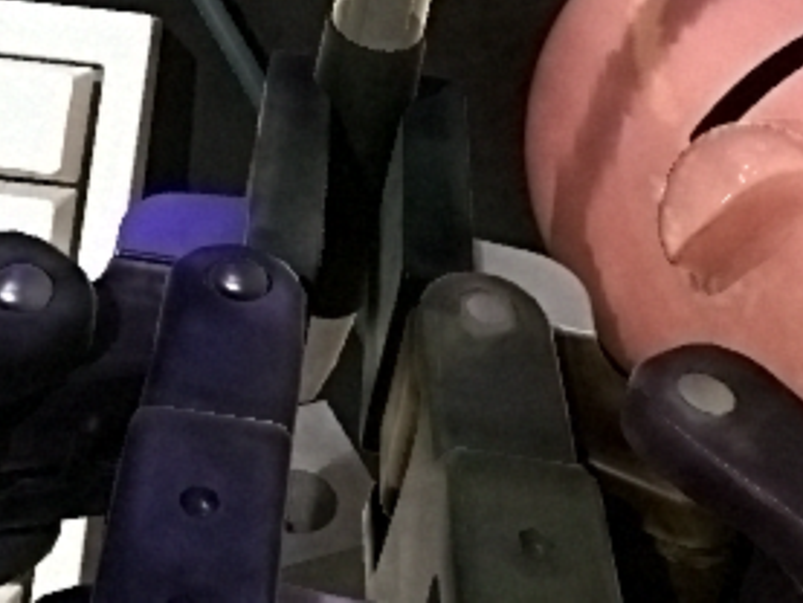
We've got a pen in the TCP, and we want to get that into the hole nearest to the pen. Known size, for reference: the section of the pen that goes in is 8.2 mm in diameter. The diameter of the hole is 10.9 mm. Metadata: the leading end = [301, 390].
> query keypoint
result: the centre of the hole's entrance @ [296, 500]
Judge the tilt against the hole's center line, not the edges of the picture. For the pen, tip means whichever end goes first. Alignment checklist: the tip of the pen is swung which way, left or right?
left
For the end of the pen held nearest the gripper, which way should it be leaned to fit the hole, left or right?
left
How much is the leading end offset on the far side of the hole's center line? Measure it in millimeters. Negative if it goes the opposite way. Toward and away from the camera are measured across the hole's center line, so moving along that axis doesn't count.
-8.4
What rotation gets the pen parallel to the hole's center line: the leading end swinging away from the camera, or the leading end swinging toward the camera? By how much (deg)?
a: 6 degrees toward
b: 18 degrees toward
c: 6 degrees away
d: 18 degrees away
a
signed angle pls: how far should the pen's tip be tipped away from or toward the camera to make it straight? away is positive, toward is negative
-6°
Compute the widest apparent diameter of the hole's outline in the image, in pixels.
84
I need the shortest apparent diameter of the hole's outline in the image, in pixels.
64
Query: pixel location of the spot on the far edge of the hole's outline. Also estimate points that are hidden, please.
[299, 469]
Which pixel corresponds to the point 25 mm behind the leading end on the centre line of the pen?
[333, 234]
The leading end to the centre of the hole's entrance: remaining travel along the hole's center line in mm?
25.5 mm
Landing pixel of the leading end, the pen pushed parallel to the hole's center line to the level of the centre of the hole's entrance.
[282, 550]
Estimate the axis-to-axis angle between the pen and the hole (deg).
7
